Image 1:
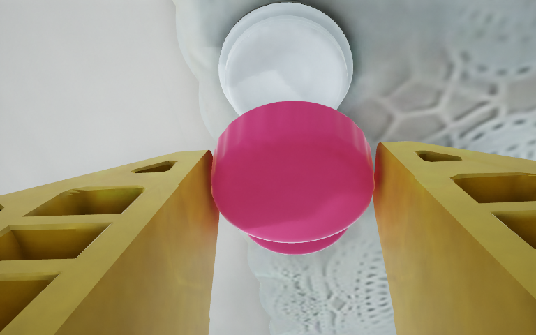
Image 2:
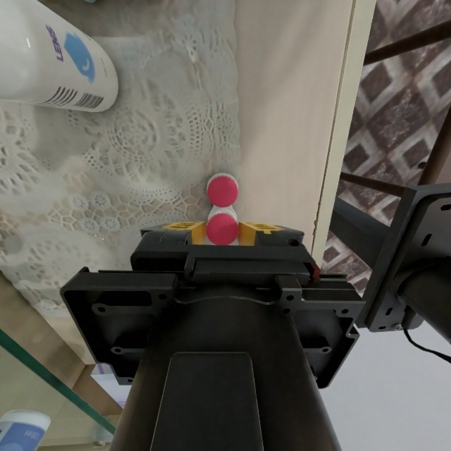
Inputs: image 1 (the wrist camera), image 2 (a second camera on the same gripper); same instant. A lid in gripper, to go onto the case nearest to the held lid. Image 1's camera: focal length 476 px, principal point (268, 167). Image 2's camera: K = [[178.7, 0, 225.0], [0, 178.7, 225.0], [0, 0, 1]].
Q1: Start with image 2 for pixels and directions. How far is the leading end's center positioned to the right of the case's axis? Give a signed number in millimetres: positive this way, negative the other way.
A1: -0.3

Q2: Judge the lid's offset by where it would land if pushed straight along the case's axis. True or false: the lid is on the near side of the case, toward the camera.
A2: True

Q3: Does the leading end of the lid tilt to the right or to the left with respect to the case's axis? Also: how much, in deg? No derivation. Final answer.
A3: 1° left

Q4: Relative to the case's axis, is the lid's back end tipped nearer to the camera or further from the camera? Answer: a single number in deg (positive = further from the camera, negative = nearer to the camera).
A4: -8

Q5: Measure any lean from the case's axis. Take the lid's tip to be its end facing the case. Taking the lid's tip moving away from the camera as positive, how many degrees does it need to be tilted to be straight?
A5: -8°
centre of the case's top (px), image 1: (285, 83)
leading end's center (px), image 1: (291, 162)
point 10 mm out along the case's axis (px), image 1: (286, 106)
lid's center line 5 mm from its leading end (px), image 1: (292, 182)
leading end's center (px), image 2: (222, 228)
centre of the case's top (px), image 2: (222, 221)
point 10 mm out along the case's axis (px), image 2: (222, 226)
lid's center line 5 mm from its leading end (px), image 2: (222, 230)
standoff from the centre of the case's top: 22.1 mm
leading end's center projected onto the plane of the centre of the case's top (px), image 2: (222, 217)
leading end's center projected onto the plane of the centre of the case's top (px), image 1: (289, 104)
